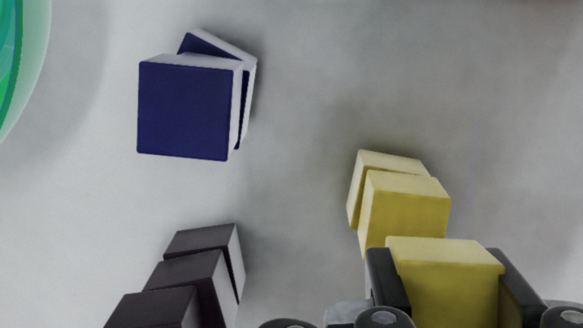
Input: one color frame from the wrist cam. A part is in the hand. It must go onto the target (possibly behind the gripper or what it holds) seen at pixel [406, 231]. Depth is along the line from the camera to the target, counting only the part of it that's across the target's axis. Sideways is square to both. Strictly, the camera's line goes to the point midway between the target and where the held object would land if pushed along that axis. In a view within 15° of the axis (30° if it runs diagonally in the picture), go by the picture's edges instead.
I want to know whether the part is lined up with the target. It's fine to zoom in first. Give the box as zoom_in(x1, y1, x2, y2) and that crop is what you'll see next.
zoom_in(300, 128, 500, 328)
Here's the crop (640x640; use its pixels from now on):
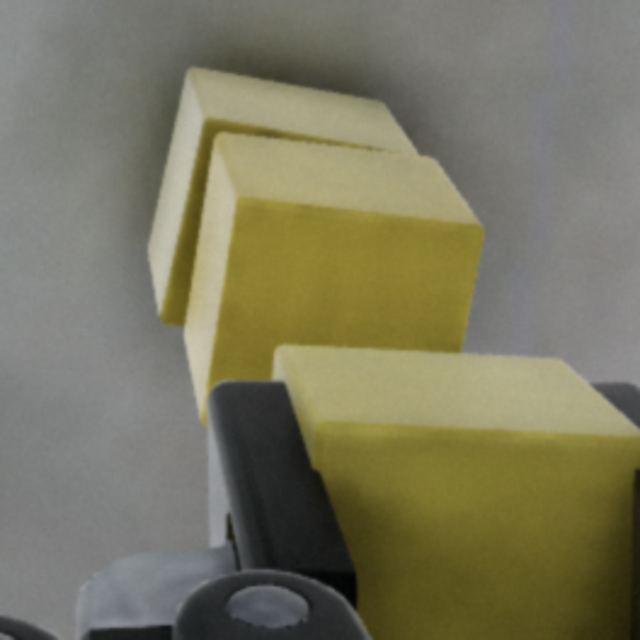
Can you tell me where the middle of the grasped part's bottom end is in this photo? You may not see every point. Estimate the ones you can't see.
(407, 489)
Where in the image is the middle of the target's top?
(341, 330)
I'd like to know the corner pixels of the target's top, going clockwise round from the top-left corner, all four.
(236, 196), (489, 226), (443, 460), (199, 430)
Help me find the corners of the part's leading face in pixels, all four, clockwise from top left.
(273, 341), (564, 356), (540, 635), (255, 620)
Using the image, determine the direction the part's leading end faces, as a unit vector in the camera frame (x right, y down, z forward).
[0.02, -0.12, 0.99]
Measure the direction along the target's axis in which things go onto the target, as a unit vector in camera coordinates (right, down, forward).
[0.03, -0.26, 0.96]
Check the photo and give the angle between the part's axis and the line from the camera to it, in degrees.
21
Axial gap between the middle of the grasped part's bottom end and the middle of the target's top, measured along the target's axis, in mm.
28.1 mm
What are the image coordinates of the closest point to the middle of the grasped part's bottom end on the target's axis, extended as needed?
(391, 448)
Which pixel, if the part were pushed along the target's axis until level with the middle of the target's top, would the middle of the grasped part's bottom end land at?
(356, 366)
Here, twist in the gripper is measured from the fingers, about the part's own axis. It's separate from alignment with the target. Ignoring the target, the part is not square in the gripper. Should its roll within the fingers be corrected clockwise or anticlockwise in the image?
Anticlockwise
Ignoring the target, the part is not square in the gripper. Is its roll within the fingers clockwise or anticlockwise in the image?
Clockwise
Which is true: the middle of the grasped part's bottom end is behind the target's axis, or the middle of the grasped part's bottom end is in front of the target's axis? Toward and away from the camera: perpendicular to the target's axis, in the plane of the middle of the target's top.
Behind
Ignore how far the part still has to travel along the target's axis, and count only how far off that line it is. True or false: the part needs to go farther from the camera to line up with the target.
False
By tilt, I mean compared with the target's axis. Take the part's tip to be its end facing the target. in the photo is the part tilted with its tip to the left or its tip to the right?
left
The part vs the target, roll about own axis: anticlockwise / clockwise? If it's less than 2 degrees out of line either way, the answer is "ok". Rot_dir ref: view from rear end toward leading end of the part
Anticlockwise
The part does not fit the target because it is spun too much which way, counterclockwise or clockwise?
counterclockwise
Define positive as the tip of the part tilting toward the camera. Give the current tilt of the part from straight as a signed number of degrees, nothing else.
-8
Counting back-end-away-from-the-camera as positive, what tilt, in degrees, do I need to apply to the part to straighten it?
8 degrees
